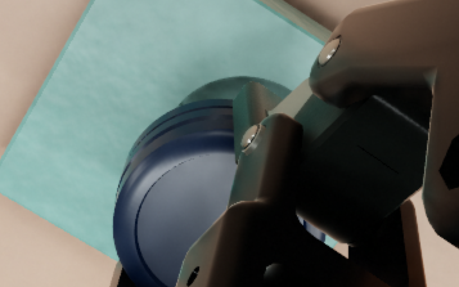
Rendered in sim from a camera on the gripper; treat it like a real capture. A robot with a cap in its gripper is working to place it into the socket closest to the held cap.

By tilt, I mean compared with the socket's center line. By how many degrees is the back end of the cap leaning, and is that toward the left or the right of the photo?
7°, toward the right.

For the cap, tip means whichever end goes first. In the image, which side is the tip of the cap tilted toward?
Left

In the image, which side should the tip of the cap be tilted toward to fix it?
Right

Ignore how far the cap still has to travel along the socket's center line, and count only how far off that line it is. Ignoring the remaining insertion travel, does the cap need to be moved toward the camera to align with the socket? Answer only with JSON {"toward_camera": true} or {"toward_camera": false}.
{"toward_camera": false}

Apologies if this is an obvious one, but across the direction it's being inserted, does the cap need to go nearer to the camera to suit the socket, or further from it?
further

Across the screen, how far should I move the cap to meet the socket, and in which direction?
5.3 mm to the right

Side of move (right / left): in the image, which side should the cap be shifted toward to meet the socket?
Right

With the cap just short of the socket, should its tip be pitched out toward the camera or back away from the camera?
Out toward the camera
